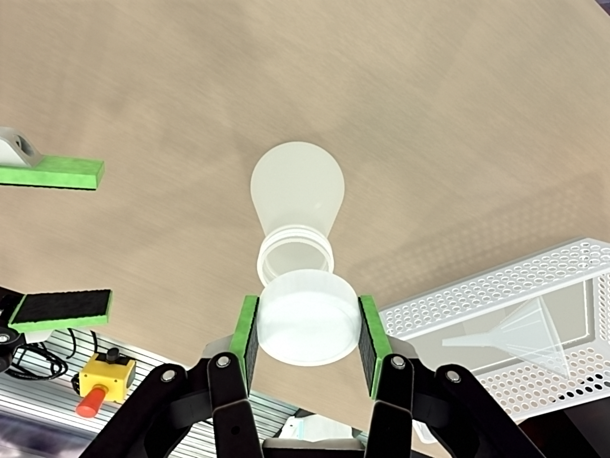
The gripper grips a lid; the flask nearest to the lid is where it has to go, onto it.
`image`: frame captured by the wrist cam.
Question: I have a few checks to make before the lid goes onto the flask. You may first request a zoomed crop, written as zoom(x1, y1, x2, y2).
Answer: zoom(220, 190, 420, 390)
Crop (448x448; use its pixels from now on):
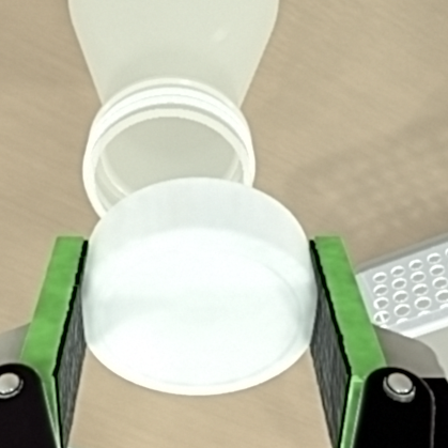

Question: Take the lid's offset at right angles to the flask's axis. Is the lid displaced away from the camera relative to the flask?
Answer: Yes

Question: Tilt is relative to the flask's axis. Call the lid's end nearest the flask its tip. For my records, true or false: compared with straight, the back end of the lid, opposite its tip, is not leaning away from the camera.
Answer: False

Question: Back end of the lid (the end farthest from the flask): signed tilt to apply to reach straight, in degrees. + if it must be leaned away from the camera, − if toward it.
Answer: -5.3°

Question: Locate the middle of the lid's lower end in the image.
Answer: (197,261)

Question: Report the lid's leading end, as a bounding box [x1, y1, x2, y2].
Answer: [86, 175, 308, 333]

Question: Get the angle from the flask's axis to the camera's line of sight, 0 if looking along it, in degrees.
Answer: 34.4

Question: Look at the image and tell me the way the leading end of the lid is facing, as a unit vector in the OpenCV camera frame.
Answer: [0.00, -0.52, 0.85]

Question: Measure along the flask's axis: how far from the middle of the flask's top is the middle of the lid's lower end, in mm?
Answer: 23.3 mm

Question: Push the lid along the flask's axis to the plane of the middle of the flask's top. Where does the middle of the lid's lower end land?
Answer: (195,204)
